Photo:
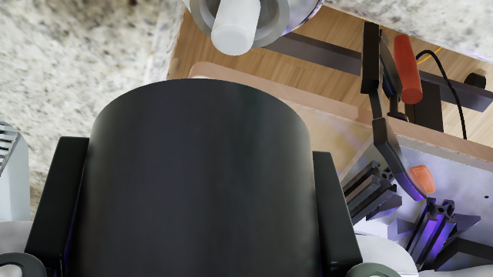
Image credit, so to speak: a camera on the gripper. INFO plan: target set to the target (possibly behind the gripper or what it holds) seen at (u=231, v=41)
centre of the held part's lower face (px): x=202, y=149
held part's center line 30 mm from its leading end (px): x=196, y=269
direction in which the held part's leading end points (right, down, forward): [0.00, -0.81, 0.58]
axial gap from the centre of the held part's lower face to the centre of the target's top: 38.9 mm
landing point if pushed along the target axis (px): x=230, y=41
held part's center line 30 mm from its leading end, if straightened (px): x=172, y=263
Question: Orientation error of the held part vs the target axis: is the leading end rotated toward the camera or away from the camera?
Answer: toward
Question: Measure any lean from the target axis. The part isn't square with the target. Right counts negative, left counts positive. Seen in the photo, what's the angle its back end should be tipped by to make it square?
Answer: 10°
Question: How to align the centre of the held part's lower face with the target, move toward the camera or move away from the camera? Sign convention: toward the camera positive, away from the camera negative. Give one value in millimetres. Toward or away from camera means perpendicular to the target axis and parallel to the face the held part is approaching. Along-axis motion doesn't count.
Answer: 0.1
